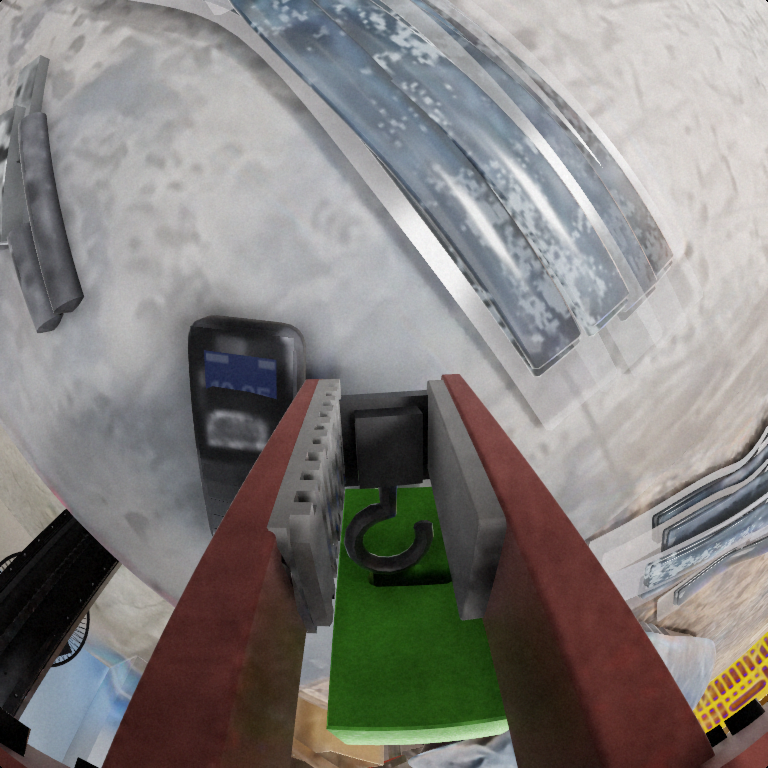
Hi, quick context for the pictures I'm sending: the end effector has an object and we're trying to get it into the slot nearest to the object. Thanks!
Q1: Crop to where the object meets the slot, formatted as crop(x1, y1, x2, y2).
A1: crop(250, 360, 580, 690)
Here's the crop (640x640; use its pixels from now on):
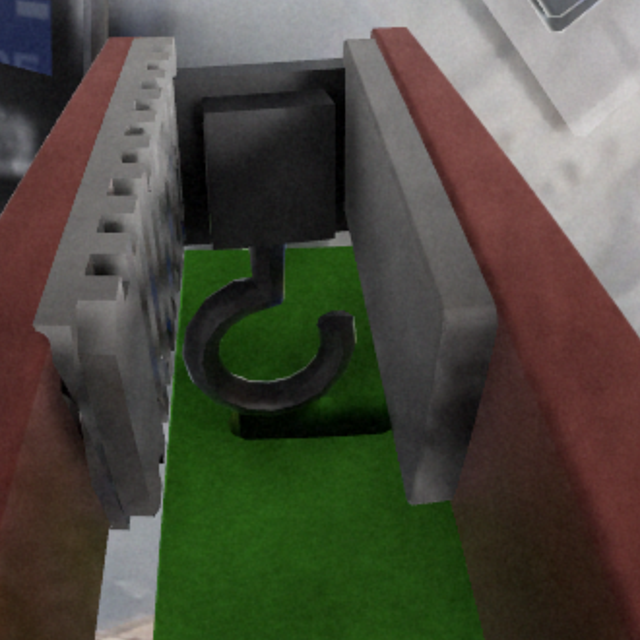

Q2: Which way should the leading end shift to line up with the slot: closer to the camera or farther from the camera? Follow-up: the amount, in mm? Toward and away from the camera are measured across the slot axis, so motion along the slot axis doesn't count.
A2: Farther, 0.3 mm

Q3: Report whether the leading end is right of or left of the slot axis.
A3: Left

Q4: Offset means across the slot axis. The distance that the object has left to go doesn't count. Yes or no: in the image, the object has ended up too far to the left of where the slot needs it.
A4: Yes

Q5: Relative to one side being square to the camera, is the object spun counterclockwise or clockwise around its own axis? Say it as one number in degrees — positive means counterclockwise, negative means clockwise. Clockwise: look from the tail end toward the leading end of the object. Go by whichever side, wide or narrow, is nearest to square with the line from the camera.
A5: +6.8

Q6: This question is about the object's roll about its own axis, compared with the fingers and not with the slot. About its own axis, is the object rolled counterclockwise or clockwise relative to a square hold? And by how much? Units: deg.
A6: Counterclockwise, 6.0°

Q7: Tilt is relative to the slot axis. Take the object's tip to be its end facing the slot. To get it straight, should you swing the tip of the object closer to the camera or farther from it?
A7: farther

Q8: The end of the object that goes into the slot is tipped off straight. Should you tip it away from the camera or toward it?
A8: away

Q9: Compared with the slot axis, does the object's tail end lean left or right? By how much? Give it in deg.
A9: Left, 1.5°

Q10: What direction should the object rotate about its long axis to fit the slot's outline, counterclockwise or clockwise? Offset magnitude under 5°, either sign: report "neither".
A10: Clockwise

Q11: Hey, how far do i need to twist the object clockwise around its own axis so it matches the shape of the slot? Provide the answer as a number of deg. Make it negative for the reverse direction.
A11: +7.2

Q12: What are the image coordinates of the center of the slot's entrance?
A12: [313, 417]

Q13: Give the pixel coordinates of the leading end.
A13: [272, 411]

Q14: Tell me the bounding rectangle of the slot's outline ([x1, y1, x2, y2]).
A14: [229, 393, 398, 439]

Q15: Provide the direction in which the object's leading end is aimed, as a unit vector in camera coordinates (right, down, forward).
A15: [0.03, 0.97, 0.23]

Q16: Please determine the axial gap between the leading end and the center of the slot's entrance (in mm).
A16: 1.7 mm

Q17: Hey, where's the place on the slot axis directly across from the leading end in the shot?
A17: [313, 410]

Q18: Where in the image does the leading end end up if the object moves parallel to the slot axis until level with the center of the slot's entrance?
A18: [272, 418]

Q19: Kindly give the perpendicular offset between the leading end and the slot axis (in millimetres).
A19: 5.0 mm
